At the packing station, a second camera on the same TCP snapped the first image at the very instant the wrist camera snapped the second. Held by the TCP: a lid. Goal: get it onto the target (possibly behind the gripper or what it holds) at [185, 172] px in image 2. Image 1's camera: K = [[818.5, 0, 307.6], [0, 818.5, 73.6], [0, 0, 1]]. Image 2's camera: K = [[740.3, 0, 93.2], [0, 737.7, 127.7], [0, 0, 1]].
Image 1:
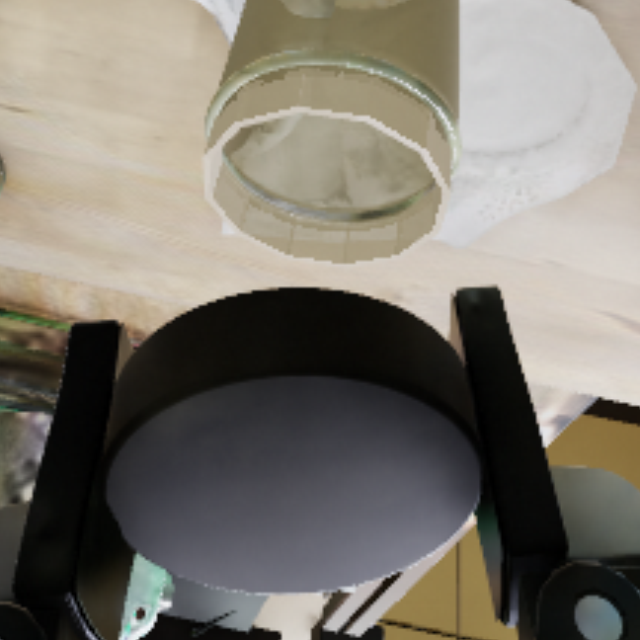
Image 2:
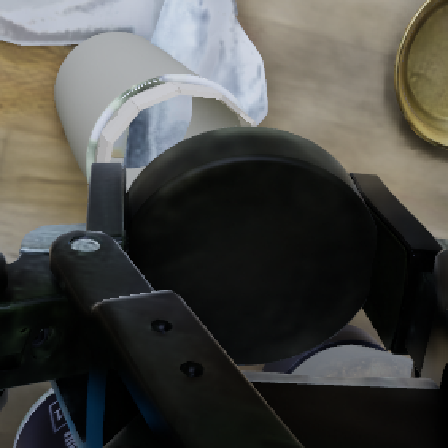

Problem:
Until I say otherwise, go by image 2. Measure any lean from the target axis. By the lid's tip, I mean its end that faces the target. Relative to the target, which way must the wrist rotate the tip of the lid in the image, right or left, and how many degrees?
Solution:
Left, 11 degrees

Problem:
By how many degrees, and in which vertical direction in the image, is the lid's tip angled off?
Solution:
11° up
